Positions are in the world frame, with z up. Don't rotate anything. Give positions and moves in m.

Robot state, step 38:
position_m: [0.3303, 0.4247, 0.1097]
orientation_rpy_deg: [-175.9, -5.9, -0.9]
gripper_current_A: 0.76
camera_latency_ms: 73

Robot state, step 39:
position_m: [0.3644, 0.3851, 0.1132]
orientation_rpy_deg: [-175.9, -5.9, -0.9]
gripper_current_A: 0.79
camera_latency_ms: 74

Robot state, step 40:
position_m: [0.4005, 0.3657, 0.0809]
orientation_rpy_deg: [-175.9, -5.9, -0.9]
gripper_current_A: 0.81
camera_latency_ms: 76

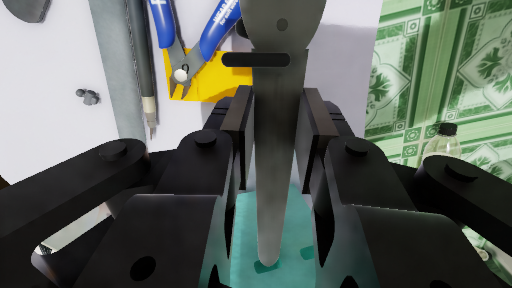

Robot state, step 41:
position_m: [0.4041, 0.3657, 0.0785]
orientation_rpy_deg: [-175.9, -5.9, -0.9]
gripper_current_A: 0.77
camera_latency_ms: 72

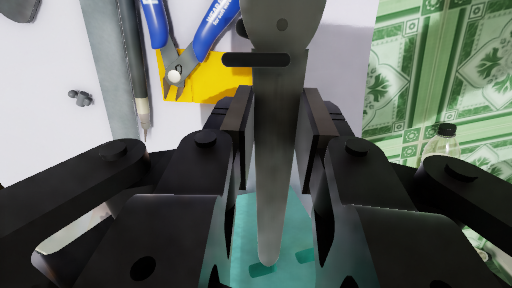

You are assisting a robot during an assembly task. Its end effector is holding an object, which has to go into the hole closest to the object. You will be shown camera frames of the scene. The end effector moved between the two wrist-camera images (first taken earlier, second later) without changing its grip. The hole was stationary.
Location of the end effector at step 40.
[0.4005, 0.3657, 0.0809]
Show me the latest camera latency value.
72 ms
